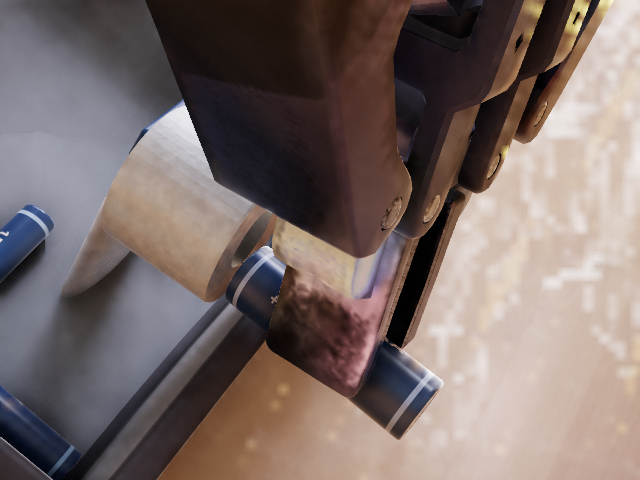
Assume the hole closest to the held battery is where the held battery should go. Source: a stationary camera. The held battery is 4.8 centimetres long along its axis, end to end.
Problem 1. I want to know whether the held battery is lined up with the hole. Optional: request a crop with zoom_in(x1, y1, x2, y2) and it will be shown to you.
zoom_in(90, 120, 440, 470)
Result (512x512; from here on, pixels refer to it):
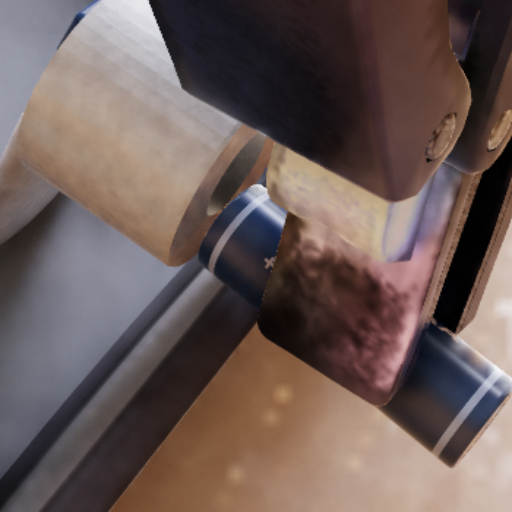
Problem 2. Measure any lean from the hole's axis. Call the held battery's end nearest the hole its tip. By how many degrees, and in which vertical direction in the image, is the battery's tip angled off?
4° up
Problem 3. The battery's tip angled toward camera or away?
away
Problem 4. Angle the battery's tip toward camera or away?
toward
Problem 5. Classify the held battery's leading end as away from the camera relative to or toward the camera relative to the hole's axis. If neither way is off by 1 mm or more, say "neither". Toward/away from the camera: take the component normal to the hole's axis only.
Toward
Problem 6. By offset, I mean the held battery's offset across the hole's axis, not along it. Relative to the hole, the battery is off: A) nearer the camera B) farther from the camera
A
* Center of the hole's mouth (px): (236, 174)
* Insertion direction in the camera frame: [-0.82, -0.55, 0.14]
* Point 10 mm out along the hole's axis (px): (290, 210)
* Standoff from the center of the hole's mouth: 3.4 mm
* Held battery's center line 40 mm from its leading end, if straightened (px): (452, 376)
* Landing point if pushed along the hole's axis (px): (205, 206)
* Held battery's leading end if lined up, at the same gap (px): (255, 186)
